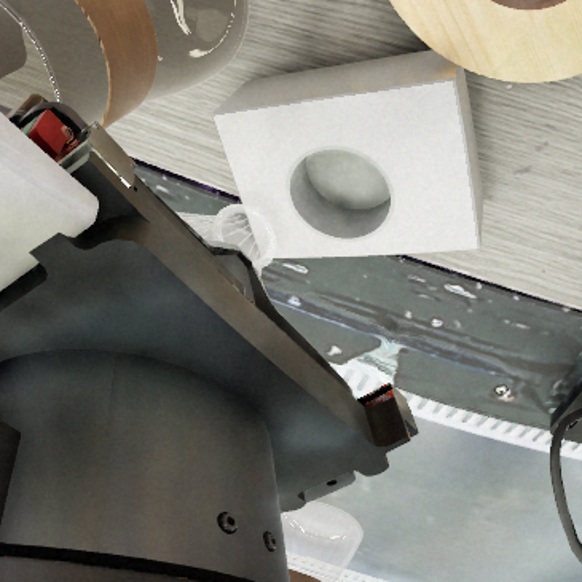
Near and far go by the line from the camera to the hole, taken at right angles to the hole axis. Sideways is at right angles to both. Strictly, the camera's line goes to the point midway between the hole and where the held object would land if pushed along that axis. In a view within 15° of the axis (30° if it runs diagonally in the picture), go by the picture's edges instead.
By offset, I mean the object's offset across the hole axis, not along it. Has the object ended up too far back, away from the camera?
Yes

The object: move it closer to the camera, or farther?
Closer

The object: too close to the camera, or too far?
Too far

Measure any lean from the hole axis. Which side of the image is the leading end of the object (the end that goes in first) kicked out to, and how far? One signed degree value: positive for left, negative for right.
-10°

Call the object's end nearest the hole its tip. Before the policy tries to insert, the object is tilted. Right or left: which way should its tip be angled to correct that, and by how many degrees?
Left, 10 degrees

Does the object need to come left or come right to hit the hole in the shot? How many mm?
Right, 27.3 mm

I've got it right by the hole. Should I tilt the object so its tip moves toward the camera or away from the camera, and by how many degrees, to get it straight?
Tip toward the camera, 5°

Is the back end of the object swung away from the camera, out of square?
No

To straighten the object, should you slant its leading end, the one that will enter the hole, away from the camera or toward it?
toward
